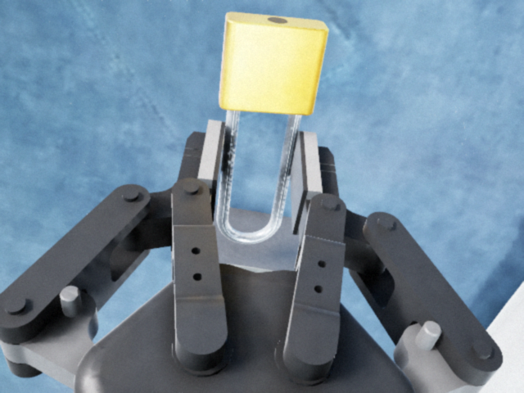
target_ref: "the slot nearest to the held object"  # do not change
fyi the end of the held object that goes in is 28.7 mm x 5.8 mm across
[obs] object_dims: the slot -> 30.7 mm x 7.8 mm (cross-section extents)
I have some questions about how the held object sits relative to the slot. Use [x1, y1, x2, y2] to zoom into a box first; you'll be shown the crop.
[100, 20, 420, 340]
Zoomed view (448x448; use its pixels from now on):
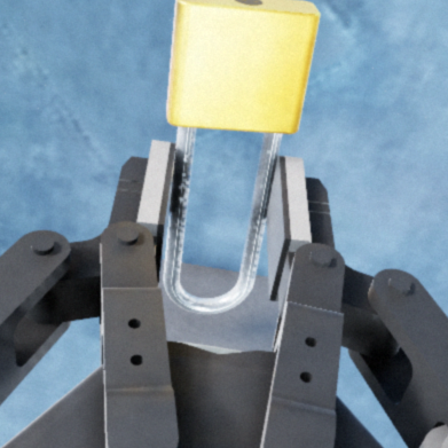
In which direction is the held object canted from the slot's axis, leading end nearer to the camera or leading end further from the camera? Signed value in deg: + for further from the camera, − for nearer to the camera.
-0.4
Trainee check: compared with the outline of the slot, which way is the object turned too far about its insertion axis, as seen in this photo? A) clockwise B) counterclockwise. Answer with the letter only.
B
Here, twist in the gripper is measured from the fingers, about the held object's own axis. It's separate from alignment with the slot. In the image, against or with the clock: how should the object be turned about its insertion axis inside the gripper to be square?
with the clock
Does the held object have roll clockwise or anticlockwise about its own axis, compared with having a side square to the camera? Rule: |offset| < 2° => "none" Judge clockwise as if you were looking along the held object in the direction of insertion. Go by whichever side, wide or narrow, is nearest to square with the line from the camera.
anticlockwise
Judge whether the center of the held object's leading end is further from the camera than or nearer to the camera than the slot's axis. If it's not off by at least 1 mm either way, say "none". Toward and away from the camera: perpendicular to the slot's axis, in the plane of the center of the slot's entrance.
further
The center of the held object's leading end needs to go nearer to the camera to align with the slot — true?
yes
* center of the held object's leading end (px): (204, 312)
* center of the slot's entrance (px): (222, 357)
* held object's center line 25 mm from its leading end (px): (213, 248)
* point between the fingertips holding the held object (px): (222, 189)
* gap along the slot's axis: 10.3 mm
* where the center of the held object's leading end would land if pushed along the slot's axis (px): (200, 336)
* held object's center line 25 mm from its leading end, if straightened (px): (214, 248)
